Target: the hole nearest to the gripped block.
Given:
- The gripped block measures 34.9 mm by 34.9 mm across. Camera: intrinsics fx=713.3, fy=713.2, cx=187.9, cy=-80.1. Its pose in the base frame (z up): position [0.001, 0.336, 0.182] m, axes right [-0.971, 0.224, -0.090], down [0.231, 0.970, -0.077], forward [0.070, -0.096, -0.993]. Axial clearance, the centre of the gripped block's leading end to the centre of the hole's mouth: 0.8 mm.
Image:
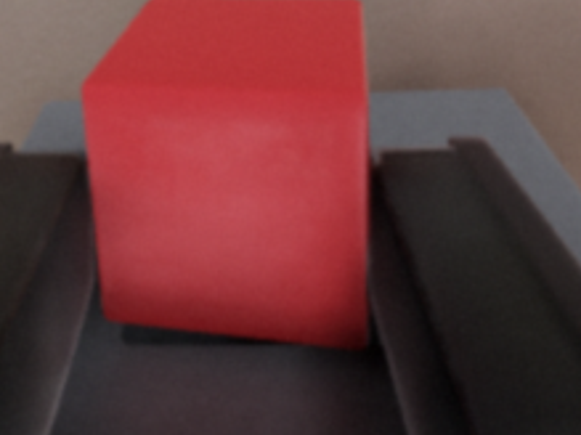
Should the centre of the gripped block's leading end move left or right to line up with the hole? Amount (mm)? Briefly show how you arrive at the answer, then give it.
Leading end at (247, 250), hole at (258, 244)
Gap along the axis ≈ 0.8 mm
Pushed straight in, it lands at (247, 254)
Its miss has a component of 11.7 px left
Scale that way ≈ 6.56 px/mm
Offset = 11.7 / 6.56 = 1.8 mm
So: 1.8 mm right

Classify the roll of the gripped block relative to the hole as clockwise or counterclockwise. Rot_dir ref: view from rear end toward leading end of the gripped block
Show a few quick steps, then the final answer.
Across its leading end, its midline runs from (136, 240) to (366, 261)
Matched to the hole, that would run from (133, 251) to (364, 250)
So it's rolled about 8° clockwise
So: Clockwise

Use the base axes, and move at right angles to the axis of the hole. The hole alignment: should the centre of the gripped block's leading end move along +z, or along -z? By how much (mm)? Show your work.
Move right ≈ 1.8 mm, along [-0.98, 0.17, -0.02]
Move to the far side ≈ 2.3 mm, along [-0.04, -0.33, -0.94]
z: 1.8 × -0.02 + 2.3 × -0.94 = -2.2 mm
So: 2.2 mm -z

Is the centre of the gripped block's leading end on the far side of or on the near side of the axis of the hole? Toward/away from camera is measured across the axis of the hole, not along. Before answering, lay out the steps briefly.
Leading end at (247, 250), hole at (258, 244)
Gap along the axis ≈ 0.8 mm
Pushed straight in, it lands at (247, 254)
Its miss has a component of 10.4 px to the near side
Scale that way ≈ 4.59 px/mm
Offset = 10.4 / 4.59 = 2.3 mm
So: Near side

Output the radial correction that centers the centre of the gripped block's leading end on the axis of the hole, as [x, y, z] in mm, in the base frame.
[-1.8, -0.4, -2.2]

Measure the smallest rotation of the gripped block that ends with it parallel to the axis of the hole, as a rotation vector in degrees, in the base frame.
[-2, 1, 0]

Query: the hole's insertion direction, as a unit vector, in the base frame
[0.17, 0.93, -0.33]

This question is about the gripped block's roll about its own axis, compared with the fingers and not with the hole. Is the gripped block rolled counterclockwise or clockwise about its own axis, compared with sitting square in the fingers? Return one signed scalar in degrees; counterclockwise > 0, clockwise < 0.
-8

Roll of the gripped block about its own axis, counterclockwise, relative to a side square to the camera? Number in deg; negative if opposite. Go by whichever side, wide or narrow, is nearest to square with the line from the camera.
-9
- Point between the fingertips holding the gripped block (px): (226, 201)
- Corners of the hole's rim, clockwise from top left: (152, 174), (362, 169), (411, 344), (119, 345)
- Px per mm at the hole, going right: 6.5
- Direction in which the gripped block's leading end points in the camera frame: [0.06, 0.98, 0.21]
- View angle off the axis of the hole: 51 degrees
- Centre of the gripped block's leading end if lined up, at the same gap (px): (258, 240)
